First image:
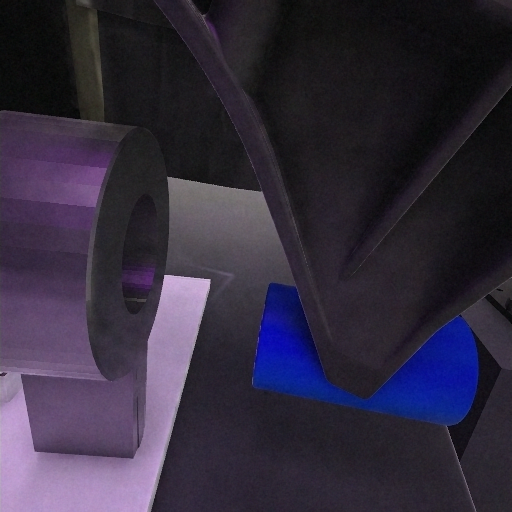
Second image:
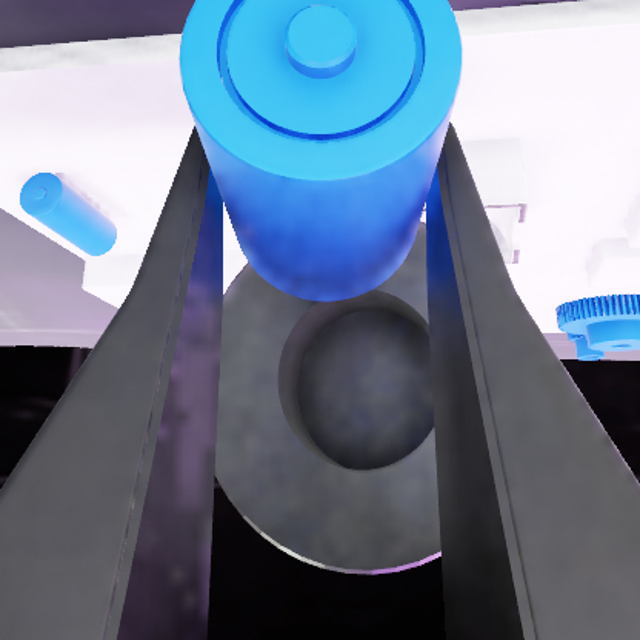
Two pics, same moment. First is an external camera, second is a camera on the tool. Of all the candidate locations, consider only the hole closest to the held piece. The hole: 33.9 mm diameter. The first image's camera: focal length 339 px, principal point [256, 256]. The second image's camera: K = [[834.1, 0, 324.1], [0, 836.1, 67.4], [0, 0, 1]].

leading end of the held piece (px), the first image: [259, 332]
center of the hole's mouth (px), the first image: [142, 254]
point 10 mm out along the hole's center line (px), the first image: [178, 257]
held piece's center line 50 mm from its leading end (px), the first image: [421, 362]
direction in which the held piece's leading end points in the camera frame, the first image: [-0.98, -0.16, 0.09]
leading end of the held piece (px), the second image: [325, 207]
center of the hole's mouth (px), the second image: [360, 375]
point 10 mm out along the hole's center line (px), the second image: [354, 368]
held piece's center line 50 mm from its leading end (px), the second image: [322, 76]
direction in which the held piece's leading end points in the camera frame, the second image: [0.01, 0.47, 0.88]
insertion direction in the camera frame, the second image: [0.16, 0.46, 0.88]
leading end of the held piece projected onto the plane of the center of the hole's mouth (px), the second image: [353, 260]
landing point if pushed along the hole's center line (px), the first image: [143, 322]
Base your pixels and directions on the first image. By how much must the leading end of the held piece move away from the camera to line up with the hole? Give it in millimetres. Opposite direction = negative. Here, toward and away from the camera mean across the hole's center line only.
-12
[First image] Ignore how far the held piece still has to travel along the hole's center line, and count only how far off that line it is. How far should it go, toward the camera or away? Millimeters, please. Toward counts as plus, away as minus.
+12 mm
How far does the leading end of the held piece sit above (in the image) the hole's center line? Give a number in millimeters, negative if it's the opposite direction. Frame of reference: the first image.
-20
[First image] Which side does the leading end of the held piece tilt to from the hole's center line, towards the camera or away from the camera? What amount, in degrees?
away, 8 deg
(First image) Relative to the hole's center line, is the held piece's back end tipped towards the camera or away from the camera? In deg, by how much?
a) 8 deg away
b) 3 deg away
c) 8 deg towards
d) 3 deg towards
c
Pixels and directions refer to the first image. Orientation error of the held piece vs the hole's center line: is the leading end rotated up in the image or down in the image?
up
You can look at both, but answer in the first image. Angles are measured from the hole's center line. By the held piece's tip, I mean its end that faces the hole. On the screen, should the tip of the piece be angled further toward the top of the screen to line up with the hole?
No
